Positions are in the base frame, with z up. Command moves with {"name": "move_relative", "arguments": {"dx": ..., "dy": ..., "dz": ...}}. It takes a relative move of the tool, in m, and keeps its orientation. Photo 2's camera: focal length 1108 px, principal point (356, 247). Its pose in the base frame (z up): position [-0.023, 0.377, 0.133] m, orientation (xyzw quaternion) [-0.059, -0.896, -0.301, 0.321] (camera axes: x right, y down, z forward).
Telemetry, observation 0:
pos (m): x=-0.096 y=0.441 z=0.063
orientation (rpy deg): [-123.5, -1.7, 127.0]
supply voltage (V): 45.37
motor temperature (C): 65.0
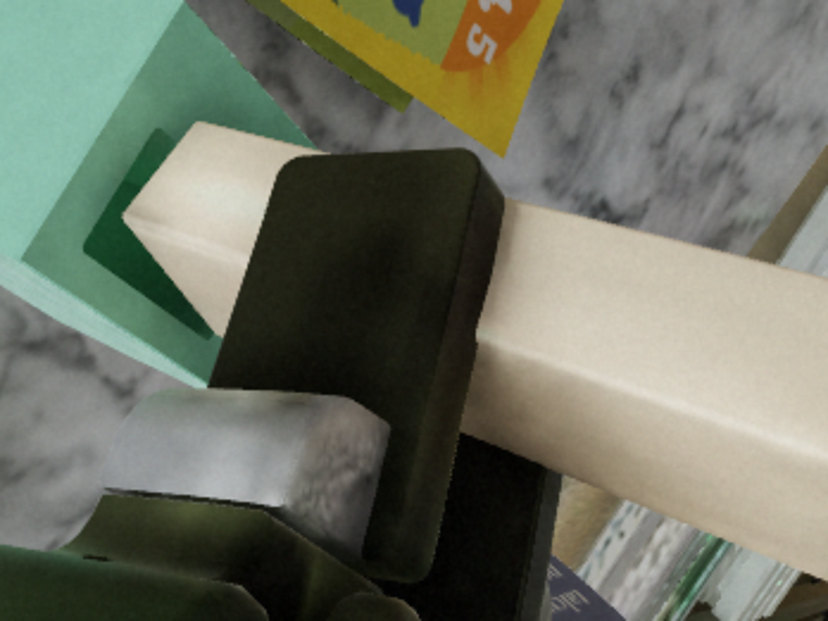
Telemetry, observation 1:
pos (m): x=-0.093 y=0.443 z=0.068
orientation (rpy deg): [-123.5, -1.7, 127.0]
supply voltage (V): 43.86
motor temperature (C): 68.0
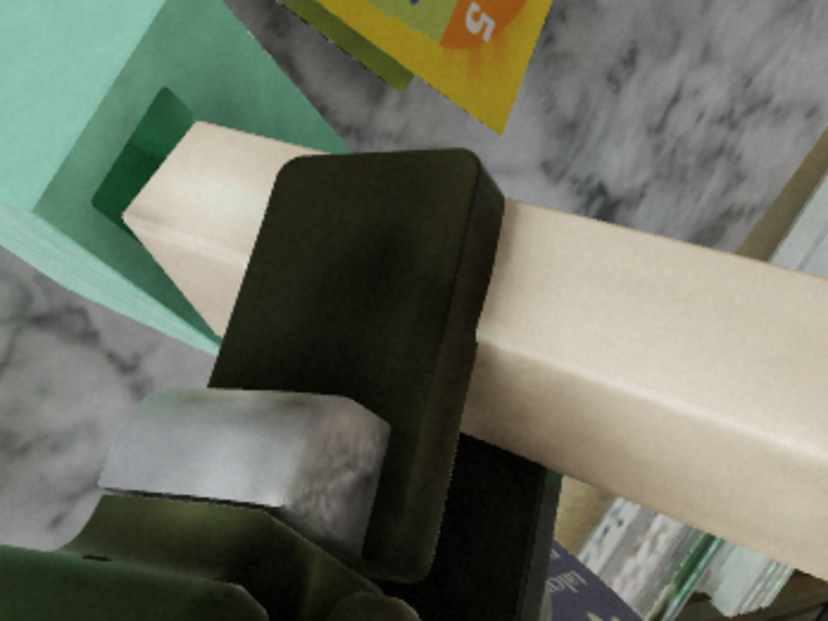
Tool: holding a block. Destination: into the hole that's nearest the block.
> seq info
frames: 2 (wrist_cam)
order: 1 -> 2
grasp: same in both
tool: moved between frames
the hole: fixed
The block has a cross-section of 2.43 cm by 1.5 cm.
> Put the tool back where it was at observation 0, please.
{"name": "move_relative", "arguments": {"dx": -0.003, "dy": -0.002, "dz": -0.005}}
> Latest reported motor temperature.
68.0 C
